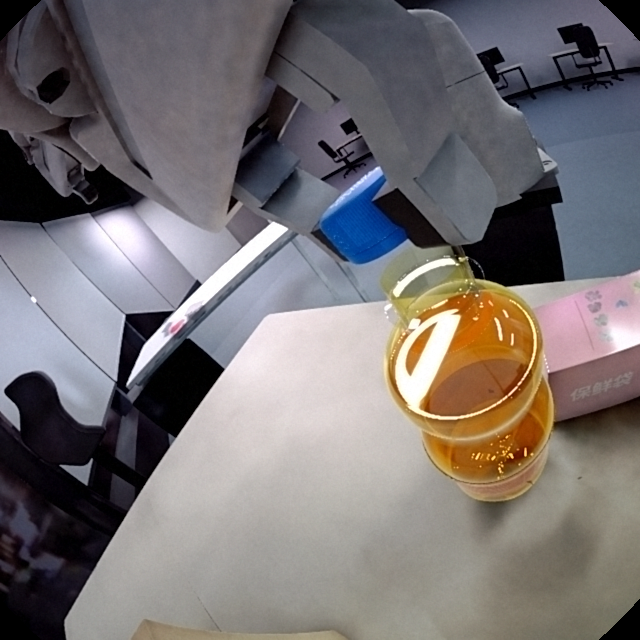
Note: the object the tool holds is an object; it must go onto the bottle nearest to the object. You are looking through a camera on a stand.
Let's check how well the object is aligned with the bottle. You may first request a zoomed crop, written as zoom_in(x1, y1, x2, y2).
zoom_in(300, 130, 490, 320)
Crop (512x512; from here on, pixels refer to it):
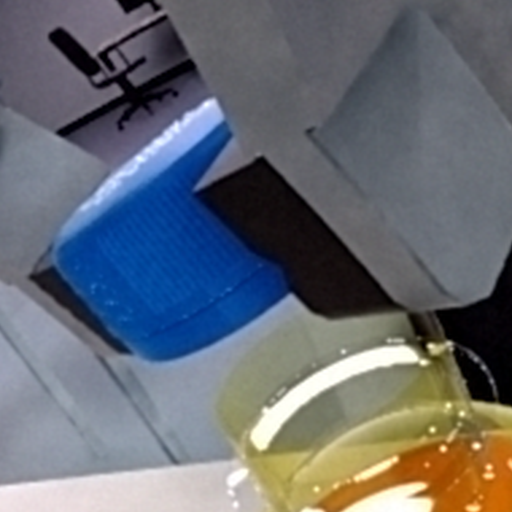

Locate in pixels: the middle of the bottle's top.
(345, 406)

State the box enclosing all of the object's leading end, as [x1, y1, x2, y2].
[139, 184, 366, 367]

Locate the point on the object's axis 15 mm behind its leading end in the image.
(149, 152)

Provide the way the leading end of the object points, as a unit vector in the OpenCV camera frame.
[0.67, 0.66, 0.34]

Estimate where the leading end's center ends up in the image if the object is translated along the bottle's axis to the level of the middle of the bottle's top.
(324, 405)

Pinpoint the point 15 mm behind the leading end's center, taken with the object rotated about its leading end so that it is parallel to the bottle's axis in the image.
(167, 141)

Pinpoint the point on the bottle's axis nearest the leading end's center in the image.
(270, 267)

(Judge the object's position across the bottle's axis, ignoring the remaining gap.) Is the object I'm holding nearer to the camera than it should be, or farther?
It's farther than it should be.

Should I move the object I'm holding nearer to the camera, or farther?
I should move it nearer.

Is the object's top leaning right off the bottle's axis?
No

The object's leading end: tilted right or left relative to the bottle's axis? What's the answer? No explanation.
Right

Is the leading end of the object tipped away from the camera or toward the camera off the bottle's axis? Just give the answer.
Toward

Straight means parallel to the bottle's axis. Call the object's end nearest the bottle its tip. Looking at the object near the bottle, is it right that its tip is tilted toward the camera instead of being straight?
Yes
